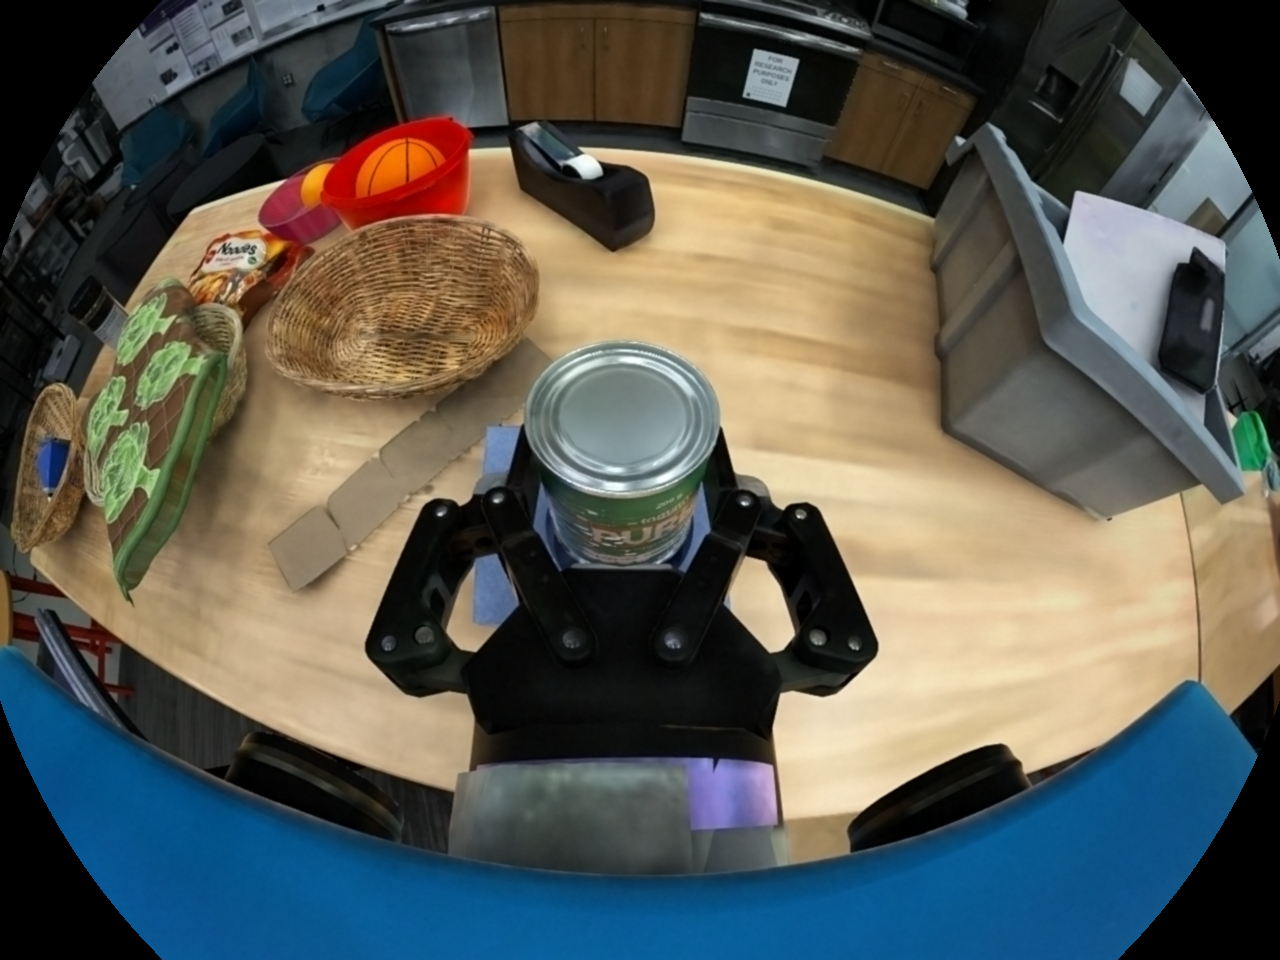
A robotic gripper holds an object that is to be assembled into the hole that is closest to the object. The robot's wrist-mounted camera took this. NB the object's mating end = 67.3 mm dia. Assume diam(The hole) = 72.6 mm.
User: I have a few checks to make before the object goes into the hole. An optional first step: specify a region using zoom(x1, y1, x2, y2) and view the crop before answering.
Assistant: zoom(440, 340, 790, 690)
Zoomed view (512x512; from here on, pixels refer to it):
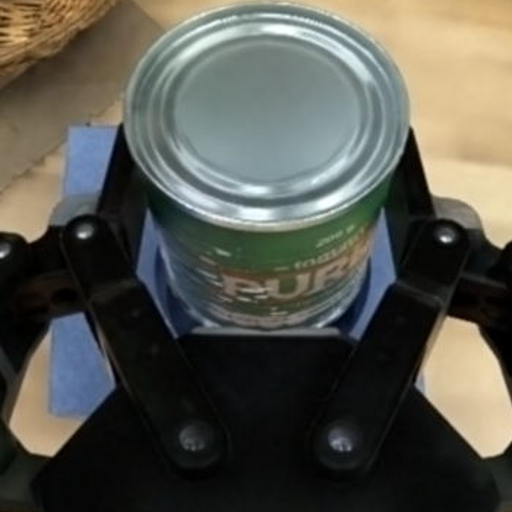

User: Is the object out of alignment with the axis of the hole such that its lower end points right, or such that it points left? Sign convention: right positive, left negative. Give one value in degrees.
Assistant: +1

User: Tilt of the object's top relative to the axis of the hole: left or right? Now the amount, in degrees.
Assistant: left, 1°

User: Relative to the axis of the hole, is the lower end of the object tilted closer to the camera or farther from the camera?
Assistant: closer

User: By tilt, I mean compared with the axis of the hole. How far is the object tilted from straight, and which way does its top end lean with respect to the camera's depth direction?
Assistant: 10 degrees, top end away from the camera

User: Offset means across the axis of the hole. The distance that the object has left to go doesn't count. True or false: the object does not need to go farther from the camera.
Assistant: True
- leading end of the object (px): (265, 246)
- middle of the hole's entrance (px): (262, 266)
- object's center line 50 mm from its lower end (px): (266, 160)
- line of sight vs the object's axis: 27°
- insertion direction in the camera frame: [-0.05, 0.35, 0.93]
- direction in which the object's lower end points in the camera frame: [-0.04, 0.51, 0.86]
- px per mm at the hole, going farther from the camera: 2.9
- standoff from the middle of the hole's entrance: 7 mm
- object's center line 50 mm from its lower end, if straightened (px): (268, 189)
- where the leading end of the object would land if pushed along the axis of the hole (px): (265, 252)
